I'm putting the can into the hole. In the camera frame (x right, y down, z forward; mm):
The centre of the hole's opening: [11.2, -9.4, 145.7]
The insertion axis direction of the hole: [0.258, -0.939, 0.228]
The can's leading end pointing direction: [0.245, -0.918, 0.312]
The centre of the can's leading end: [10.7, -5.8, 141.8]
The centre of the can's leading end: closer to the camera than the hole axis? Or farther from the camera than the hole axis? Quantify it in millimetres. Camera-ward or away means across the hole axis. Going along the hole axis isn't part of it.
3 mm closer
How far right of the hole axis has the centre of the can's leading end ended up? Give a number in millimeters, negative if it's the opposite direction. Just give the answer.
+1
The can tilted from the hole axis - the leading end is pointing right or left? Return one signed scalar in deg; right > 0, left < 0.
-1
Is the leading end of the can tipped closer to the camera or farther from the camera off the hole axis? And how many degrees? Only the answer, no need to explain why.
5° farther
